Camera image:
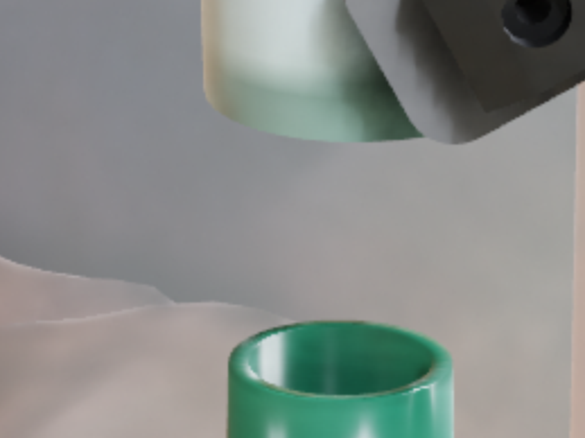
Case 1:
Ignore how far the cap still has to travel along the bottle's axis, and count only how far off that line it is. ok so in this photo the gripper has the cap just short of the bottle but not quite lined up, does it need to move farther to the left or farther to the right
farther to the left

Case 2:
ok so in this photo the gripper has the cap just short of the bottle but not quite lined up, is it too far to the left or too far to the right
too far to the right

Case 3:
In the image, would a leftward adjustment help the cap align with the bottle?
Yes
